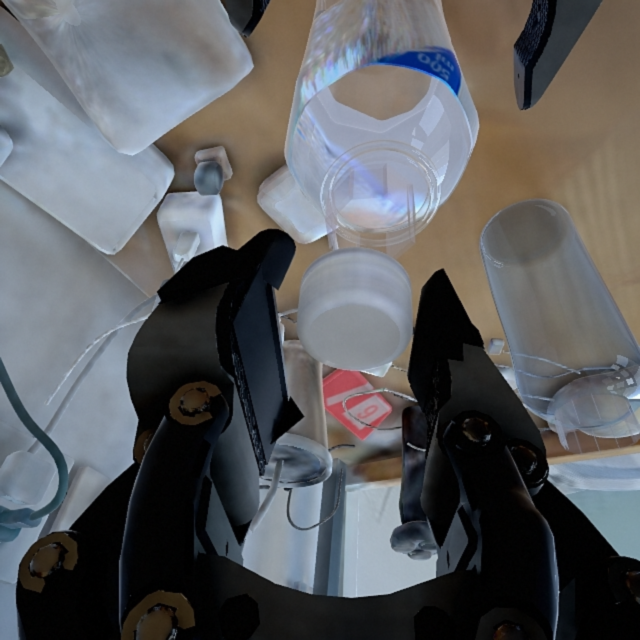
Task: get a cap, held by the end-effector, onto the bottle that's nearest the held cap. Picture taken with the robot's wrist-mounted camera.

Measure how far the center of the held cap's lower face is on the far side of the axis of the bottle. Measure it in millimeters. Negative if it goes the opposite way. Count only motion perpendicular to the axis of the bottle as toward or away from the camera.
14.4
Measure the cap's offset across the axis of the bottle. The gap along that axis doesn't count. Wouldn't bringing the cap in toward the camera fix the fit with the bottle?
Yes
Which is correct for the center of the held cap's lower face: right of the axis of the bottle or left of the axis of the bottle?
left
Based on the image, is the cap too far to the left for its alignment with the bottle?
Yes
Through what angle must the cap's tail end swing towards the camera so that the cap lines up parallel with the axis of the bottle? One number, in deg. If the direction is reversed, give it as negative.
-1
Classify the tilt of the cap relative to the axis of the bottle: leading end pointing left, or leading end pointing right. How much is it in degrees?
0°
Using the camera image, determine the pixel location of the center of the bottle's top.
(370, 231)
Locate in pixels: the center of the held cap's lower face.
(355, 290)
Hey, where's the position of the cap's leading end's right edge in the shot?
(411, 290)
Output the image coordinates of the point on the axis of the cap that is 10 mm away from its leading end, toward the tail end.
(354, 316)
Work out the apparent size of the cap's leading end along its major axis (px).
110
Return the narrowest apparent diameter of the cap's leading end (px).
81
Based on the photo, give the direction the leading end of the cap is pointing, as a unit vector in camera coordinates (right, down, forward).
[0.07, -0.72, 0.69]
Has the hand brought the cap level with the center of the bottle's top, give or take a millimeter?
no
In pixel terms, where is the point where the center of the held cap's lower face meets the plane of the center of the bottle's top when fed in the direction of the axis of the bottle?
(355, 273)
